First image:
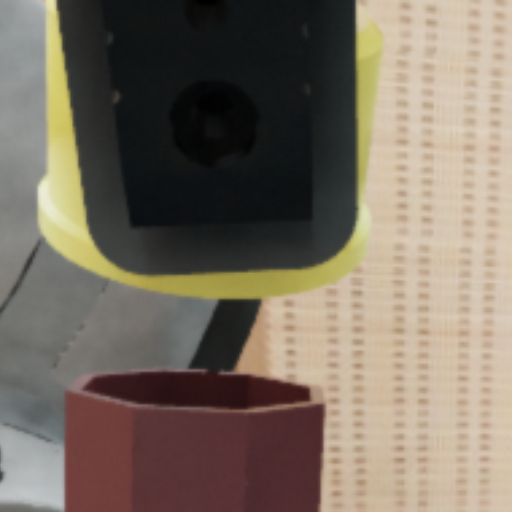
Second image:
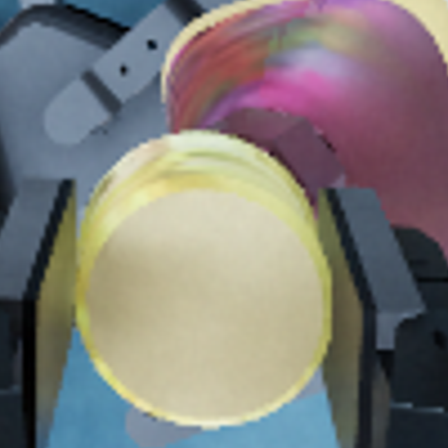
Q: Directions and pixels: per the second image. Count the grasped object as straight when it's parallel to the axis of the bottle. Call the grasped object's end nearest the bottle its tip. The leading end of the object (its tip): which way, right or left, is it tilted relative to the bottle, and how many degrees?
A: Left, 21°

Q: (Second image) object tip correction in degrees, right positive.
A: 21

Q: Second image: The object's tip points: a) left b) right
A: a
